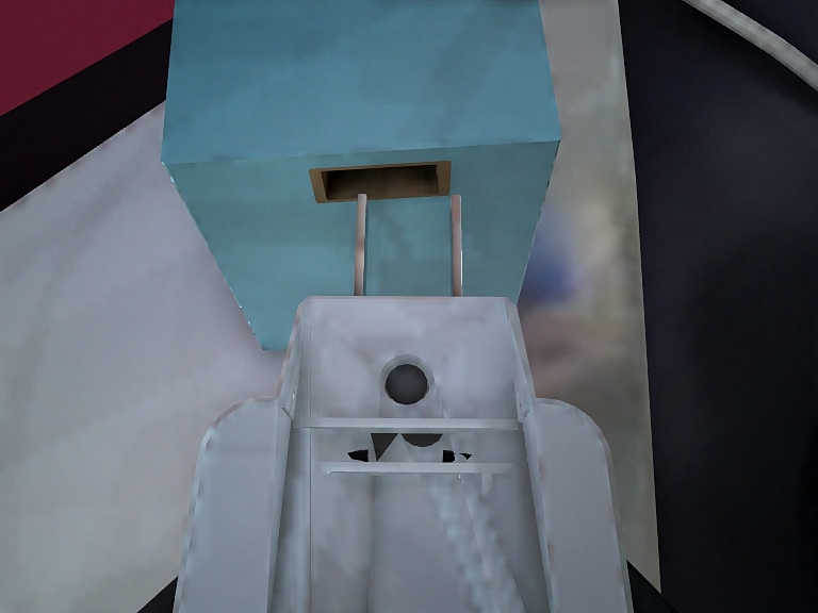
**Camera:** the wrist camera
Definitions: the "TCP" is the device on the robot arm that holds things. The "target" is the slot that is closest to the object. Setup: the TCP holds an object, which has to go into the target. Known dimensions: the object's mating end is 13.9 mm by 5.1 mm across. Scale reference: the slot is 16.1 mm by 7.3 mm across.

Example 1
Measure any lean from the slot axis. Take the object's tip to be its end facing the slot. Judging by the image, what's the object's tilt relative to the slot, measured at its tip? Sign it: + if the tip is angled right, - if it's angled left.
4.0°
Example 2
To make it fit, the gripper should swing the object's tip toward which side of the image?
Left
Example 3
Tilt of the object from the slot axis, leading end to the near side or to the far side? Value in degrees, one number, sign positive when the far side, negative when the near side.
-3.1
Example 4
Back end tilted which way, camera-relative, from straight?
Away from the camera.
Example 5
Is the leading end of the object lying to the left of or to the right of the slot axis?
Right
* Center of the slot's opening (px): (381, 182)
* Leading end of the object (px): (409, 202)
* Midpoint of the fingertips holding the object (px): (407, 583)
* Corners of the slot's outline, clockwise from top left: (320, 171), (439, 164), (438, 193), (326, 200)
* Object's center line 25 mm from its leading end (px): (407, 378)
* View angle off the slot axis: 56.4 deg
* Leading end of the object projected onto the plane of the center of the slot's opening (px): (407, 180)
